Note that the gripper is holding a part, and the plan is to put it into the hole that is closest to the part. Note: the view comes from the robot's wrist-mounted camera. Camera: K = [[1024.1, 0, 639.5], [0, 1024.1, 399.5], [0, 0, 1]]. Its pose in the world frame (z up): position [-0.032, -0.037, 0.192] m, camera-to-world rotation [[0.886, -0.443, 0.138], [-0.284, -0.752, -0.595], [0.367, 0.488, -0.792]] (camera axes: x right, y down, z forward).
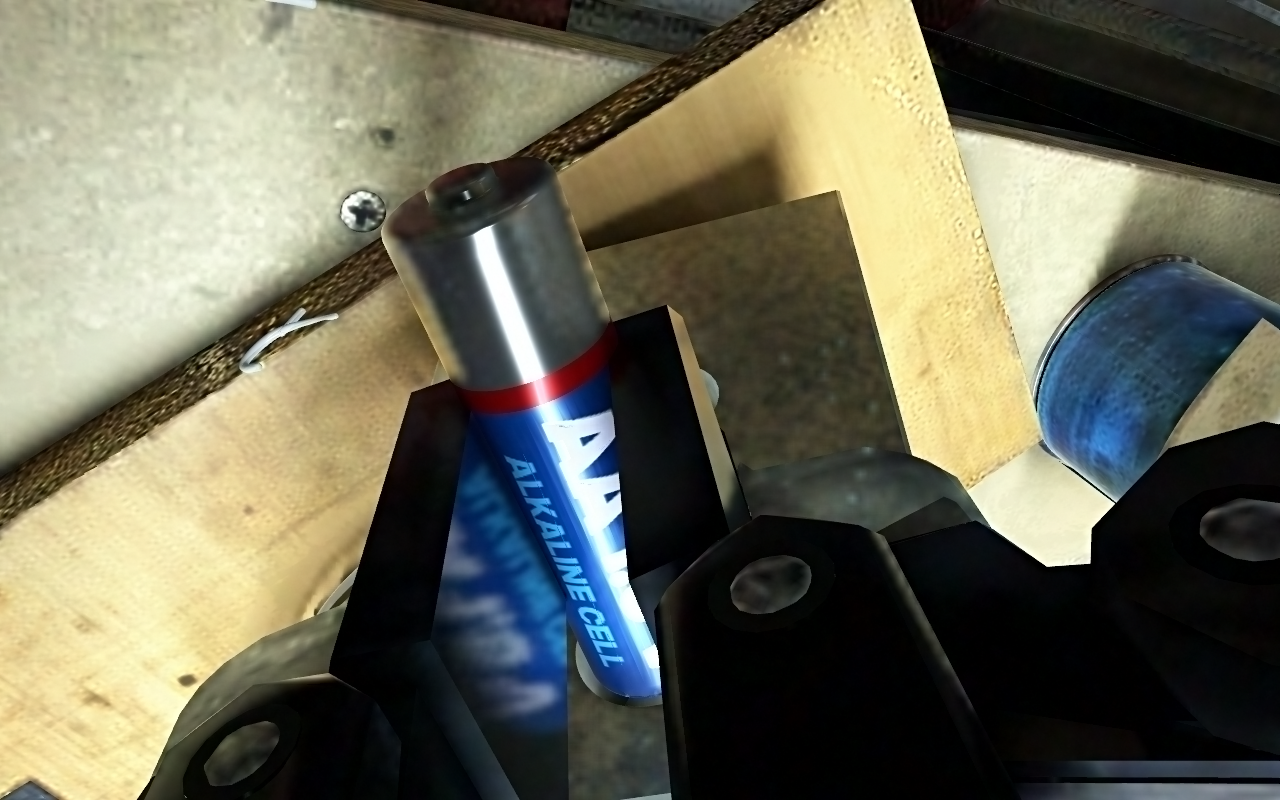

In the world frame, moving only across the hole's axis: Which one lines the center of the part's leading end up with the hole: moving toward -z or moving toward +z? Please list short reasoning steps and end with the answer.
Move to the right ≈ -0.2 mm, along [1.00, 0.00, 0.07]
Move further from the camera ≈ 8.7 mm, along [0.07, 0.00, -1.00]
z: -0.2 × 0.07 + 8.7 × -1.0 = -8.7 mm
=> -z
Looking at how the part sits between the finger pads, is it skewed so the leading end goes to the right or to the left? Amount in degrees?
0 degrees
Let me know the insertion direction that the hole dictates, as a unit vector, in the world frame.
[0.00, -1.00, 0.00]
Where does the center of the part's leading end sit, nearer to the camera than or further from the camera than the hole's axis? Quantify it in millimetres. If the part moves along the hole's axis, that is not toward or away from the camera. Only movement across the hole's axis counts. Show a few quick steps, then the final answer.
Leading end at (659, 645), hole at (652, 635)
Gap along the axis ≈ 8.3 mm
Pushed straight in, it lands at (681, 694)
Its miss has a component of 64.8 px nearer to the camera
Scale that way ≈ 7.41 px/mm
Offset = 64.8 / 7.41 = 8.7 mm
=> Nearer, 8.7 mm
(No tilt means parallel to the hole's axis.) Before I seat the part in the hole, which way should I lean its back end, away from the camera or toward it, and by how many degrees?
Toward the camera, by 6 degrees.
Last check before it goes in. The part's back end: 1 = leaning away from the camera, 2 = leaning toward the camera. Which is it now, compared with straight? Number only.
1
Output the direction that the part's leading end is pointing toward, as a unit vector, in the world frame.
[-0.02, -0.99, 0.11]
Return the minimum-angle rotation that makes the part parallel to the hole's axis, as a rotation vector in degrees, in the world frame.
[6, 0, 1]
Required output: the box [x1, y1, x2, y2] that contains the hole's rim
[575, 572, 732, 706]
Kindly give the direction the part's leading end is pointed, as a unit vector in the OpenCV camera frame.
[0.31, 0.81, 0.50]
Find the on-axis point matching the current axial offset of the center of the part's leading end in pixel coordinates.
(631, 587)
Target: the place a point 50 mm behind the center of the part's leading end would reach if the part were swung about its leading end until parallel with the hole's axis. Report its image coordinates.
(464, 208)
